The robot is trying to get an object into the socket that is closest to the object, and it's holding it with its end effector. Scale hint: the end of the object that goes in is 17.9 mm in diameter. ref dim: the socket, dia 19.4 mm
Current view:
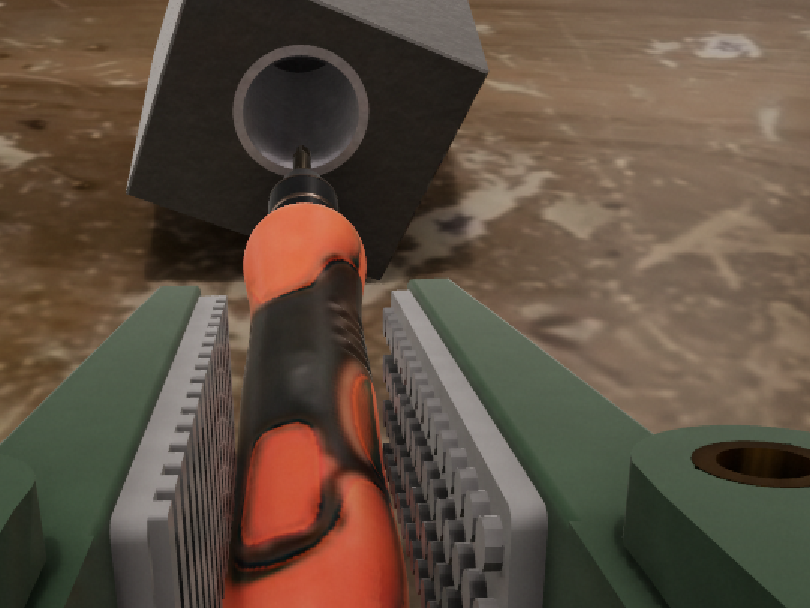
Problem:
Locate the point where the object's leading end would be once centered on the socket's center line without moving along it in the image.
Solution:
x=301, y=122

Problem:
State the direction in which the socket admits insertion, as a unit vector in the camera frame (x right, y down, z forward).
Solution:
[-0.02, -0.73, 0.68]

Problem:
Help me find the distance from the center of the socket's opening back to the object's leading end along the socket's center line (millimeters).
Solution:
2.9

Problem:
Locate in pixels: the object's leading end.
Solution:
x=301, y=146

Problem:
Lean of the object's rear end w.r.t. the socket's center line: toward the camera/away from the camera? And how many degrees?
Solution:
1 deg away

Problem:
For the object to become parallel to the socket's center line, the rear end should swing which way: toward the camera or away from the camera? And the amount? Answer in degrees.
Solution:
1 deg toward

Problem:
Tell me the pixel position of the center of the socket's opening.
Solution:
x=300, y=114

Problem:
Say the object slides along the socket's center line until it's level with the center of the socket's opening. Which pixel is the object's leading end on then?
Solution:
x=301, y=138

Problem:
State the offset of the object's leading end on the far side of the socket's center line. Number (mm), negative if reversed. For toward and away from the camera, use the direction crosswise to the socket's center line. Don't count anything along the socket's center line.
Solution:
4.2

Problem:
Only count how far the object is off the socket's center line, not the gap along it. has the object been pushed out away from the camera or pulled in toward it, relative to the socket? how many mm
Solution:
pushed out away from the camera, 4.2 mm

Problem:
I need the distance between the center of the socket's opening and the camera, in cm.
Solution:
18.9 cm
